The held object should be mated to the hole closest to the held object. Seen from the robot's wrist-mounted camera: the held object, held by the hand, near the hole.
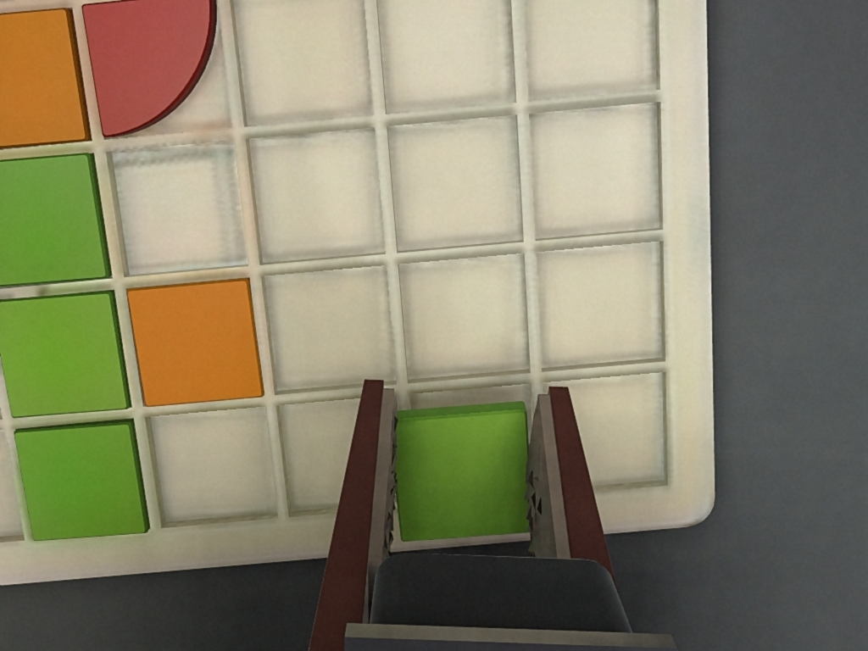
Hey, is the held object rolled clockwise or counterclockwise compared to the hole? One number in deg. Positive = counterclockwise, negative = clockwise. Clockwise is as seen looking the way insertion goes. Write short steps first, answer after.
Across its leading end, its midline runs from (395, 472) to (528, 462)
Matched to the hole, that would run from (395, 471) to (528, 463)
So it's rolled about 1° counterclockwise
Answer: 1

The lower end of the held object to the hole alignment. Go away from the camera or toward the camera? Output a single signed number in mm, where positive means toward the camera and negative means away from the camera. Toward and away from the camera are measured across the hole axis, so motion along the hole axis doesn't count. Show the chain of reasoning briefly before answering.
Leading end at (461, 467), hole at (473, 446)
Gap along the axis ≈ 20.9 mm
Pushed straight in, it lands at (459, 433)
Its miss has a component of 13.5 px toward the camera
Scale that way ≈ 4.36 px/mm
Offset = 13.5 / 4.36 = 3.1 mm
Answer: -3.1

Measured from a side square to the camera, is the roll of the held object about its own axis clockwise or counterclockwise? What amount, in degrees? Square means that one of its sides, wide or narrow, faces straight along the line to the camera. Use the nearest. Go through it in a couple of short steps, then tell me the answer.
Across its leading end, its midline runs from (395, 472) to (528, 462)
Square to the camera, that would run from (395, 471) to (528, 464)
So it's rolled about 1° counterclockwise
Answer: 1° counterclockwise

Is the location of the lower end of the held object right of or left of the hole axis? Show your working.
Leading end at (461, 467), hole at (473, 446)
Gap along the axis ≈ 20.9 mm
Pushed straight in, it lands at (459, 433)
Its miss has a component of 12.6 px left
Scale that way ≈ 4.57 px/mm
Offset = 12.6 / 4.57 = 2.8 mm
Answer: Left

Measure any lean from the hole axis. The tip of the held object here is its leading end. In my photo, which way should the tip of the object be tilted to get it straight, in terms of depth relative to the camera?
Away from the camera

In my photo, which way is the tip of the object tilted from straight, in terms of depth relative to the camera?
Toward the camera

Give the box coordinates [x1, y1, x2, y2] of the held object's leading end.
[388, 400, 531, 531]

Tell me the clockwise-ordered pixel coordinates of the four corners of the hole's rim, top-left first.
(407, 391), (531, 383), (537, 499), (417, 507)

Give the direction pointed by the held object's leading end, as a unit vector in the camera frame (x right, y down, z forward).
[0.00, -0.30, 0.95]

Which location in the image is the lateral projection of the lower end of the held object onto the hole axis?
(477, 481)
